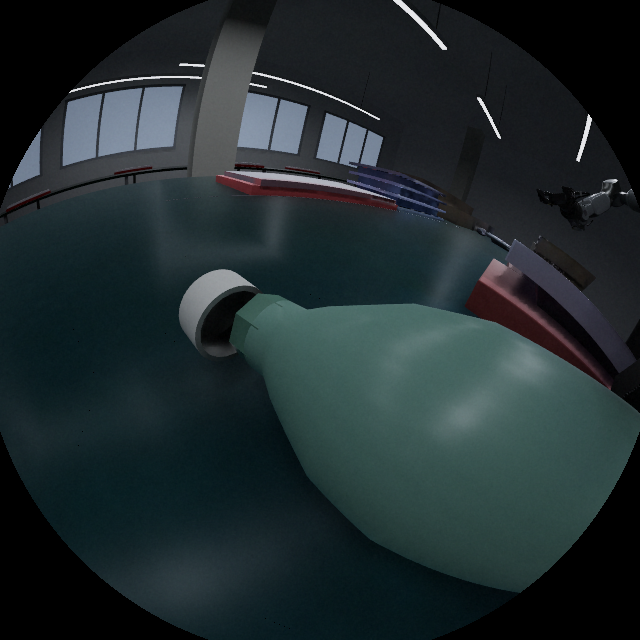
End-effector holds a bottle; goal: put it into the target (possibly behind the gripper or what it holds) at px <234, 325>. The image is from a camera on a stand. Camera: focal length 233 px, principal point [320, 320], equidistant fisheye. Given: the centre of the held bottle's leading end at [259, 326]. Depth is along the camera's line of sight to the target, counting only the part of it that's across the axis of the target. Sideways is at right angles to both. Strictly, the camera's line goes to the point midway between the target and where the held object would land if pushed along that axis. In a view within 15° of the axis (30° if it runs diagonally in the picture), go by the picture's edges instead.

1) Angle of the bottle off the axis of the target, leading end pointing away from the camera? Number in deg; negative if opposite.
5
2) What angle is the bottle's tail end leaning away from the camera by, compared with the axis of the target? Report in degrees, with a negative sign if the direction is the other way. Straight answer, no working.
-5
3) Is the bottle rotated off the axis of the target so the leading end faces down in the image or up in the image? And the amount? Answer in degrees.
Down, 5°
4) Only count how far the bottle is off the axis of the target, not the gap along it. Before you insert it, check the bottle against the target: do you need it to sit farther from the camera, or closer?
Closer
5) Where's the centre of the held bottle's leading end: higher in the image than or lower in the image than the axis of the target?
Higher
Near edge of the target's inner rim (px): [212, 307]
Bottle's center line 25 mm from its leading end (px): [314, 362]
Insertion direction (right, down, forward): [-0.75, -0.51, 0.43]
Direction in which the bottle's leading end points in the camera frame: [-0.78, -0.41, 0.48]
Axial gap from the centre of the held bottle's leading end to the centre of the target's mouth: 6 mm
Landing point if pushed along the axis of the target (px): [249, 318]
